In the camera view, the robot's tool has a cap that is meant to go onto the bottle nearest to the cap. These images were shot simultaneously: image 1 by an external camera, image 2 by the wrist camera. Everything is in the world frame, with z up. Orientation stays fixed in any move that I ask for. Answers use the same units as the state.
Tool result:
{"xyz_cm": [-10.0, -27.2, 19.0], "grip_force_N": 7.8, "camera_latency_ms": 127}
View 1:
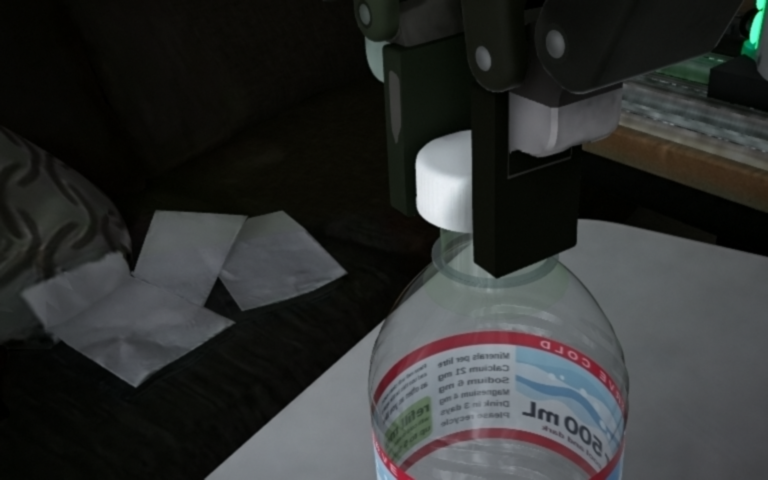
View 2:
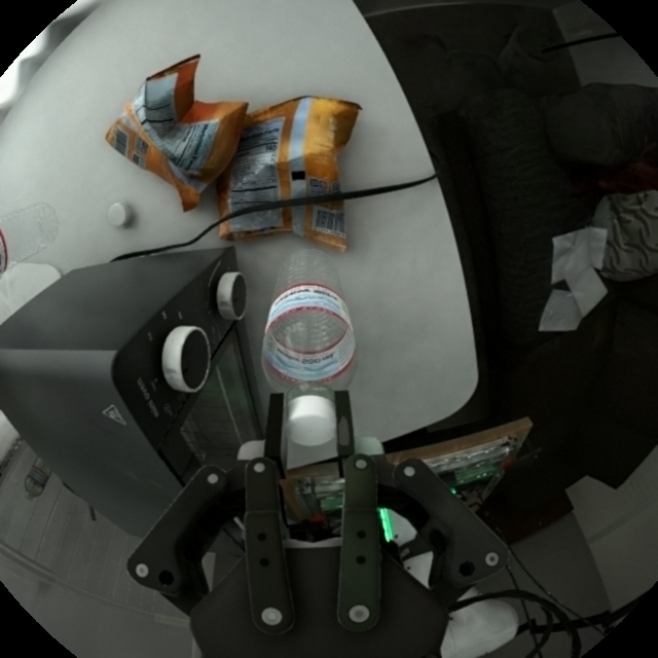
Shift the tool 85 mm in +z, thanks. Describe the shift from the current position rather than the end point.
[0.0, 0.0, 8.5]
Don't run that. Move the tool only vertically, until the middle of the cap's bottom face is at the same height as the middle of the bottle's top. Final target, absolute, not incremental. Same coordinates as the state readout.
[-10.0, -27.2, 17.7]
